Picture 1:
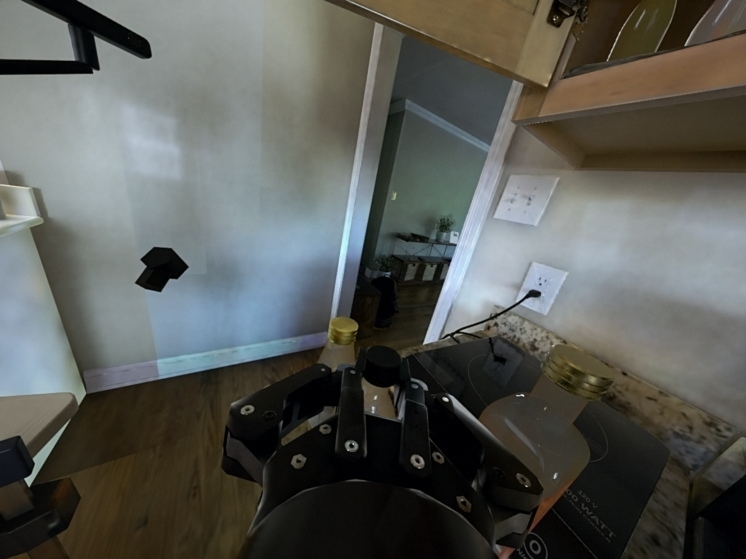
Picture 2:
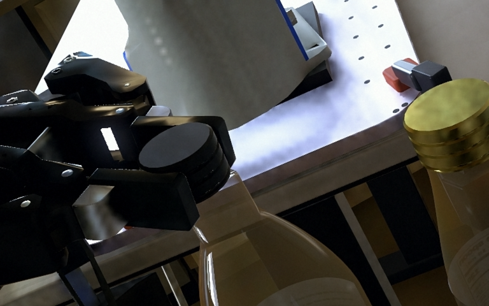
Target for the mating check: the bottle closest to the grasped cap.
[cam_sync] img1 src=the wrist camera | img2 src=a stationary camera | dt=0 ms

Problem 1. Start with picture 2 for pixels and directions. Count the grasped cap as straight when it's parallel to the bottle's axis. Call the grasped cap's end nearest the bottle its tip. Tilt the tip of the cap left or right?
Right
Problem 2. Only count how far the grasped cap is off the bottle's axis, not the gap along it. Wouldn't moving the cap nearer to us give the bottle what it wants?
Yes
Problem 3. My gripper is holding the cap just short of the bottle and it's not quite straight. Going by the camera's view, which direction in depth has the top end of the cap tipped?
Toward the camera
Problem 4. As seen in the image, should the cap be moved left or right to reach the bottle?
Right
